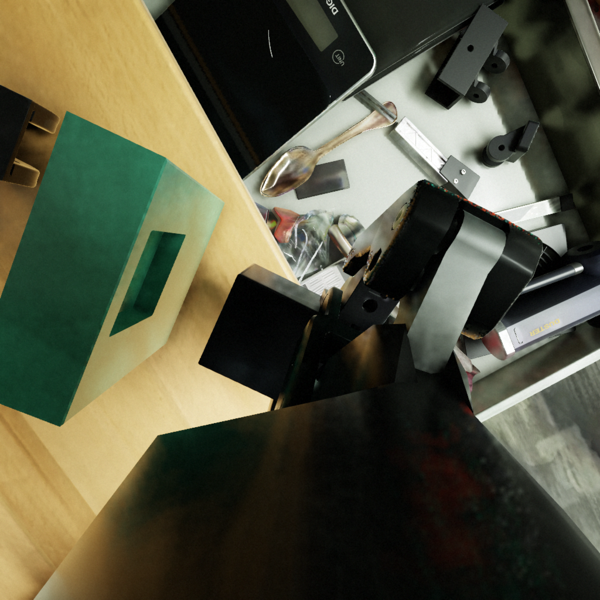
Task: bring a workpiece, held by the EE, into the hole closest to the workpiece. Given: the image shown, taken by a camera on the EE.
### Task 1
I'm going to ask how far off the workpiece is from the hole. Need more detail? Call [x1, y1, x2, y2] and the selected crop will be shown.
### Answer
[90, 140, 360, 410]
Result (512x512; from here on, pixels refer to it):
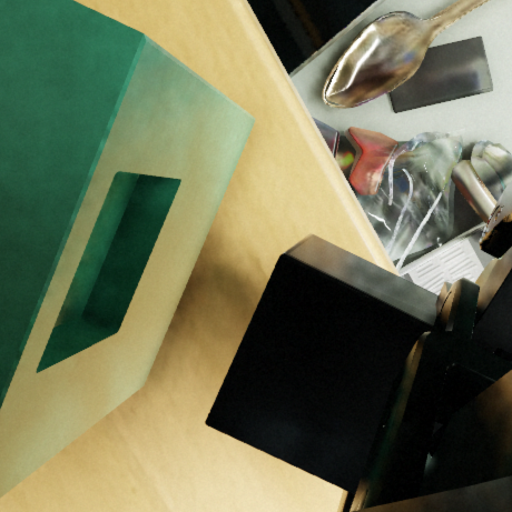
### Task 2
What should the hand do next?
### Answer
Roll the workpiece 4.0° clockwise, as seen from its rear end. Shift the workpiece 2 mm toward the bottom of the picture and 9 mm to the near side. Then guide it straight in.
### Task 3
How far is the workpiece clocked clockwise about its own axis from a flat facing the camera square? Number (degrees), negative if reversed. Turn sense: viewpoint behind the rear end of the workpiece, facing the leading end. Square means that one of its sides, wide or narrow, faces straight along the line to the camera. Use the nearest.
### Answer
-16.6
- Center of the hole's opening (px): (117, 264)
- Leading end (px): (260, 317)
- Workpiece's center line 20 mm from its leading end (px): (332, 351)
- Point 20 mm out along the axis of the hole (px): (197, 299)
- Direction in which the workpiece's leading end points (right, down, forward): [-0.90, -0.43, -0.09]
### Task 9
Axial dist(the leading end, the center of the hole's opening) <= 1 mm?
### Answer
No
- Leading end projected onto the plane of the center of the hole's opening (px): (131, 261)
